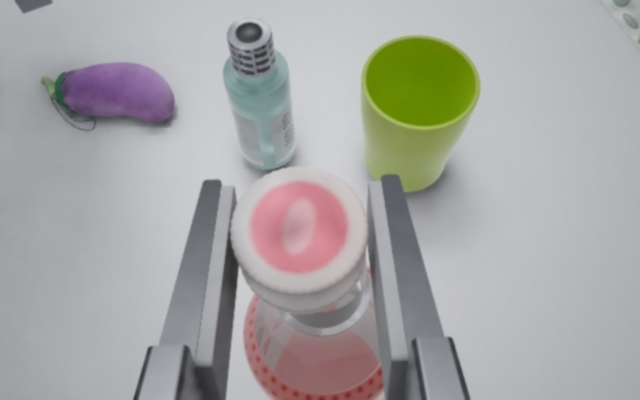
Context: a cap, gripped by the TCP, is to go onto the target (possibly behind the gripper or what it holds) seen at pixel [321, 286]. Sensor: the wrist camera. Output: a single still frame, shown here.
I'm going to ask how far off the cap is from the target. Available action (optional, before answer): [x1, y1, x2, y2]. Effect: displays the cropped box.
[150, 90, 460, 400]
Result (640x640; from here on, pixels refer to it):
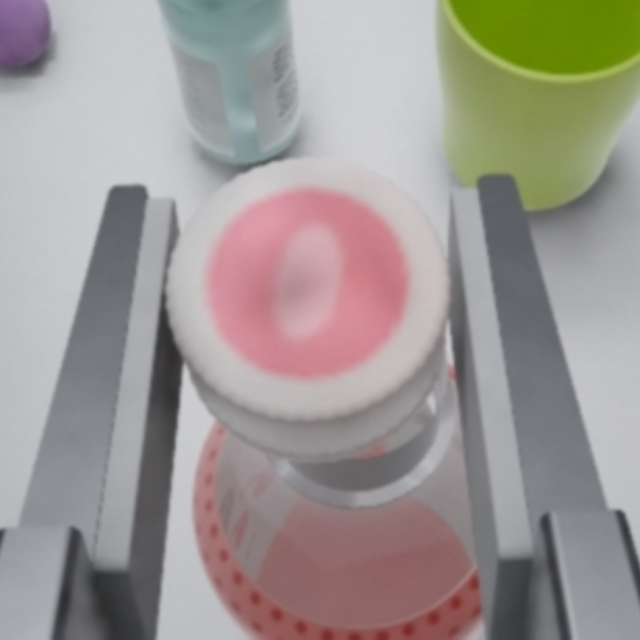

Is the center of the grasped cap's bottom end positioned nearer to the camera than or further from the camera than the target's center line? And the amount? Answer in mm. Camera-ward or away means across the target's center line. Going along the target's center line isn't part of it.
5.1 mm nearer

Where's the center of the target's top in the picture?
[354, 404]

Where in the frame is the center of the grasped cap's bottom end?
[314, 334]

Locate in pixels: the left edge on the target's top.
[252, 412]

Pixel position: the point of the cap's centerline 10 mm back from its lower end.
[311, 306]

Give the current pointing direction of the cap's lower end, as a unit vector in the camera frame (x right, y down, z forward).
[0.01, 0.39, 0.92]

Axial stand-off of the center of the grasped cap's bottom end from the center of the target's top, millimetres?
42.2 mm

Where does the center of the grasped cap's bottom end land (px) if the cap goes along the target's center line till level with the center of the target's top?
[326, 440]

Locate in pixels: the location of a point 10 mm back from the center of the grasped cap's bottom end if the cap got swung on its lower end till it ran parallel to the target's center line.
[311, 300]
